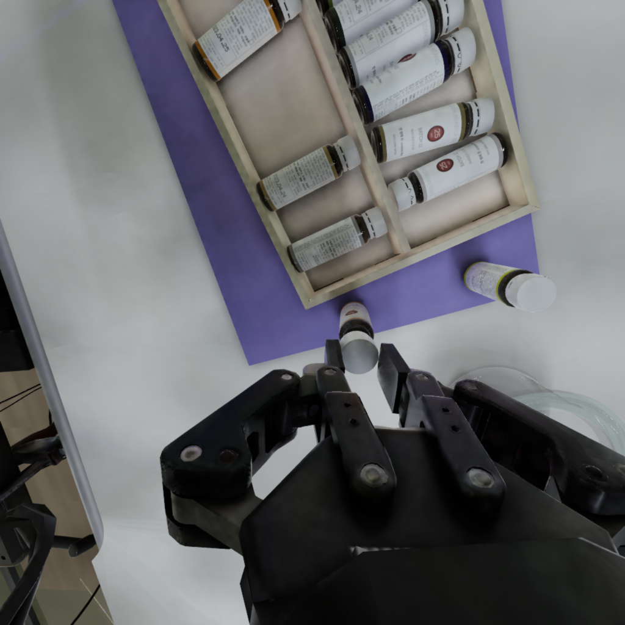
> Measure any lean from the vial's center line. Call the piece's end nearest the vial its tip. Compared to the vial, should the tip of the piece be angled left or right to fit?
Right.

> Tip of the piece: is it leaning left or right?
Left.

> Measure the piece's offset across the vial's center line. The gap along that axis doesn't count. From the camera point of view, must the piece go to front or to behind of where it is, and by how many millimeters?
To behind, 3.8 mm

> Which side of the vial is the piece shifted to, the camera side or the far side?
The camera side, 3.8 mm.

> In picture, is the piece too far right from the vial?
No

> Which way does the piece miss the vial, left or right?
left

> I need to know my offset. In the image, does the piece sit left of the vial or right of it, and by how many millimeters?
Left of it, 1.0 mm
